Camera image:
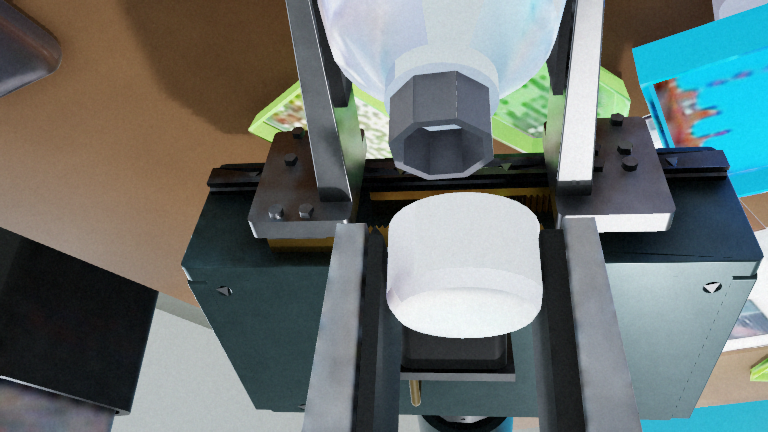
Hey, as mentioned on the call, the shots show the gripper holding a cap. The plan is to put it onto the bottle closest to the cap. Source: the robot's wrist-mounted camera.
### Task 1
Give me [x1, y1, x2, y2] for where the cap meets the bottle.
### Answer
[330, 70, 620, 360]
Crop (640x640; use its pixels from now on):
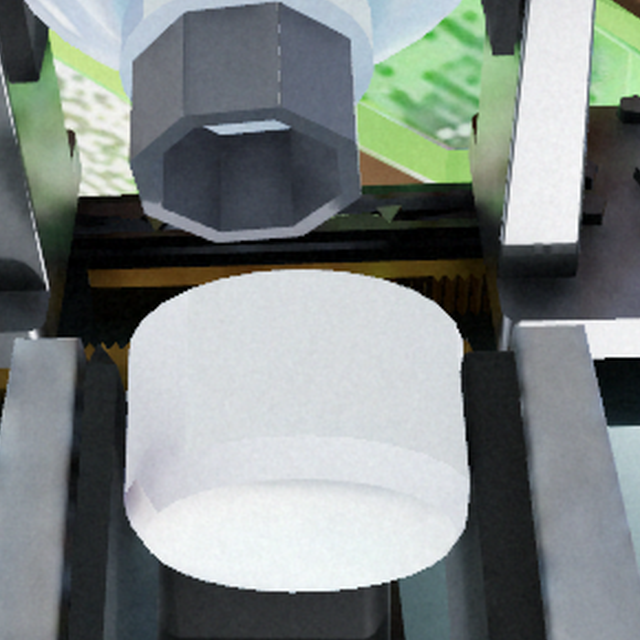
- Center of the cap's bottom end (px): (293, 357)
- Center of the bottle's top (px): (245, 179)
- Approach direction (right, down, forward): [0.04, -0.87, 0.49]
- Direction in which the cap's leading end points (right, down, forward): [0.04, -0.87, 0.50]
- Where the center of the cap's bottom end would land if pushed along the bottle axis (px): (289, 181)
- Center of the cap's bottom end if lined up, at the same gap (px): (246, 355)
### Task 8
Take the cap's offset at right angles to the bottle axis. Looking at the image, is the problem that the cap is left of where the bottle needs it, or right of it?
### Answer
It's right of it.
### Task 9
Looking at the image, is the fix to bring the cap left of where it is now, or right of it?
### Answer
The fix is to bring it left.
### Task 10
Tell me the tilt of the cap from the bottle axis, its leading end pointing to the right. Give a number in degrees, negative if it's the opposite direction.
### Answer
0
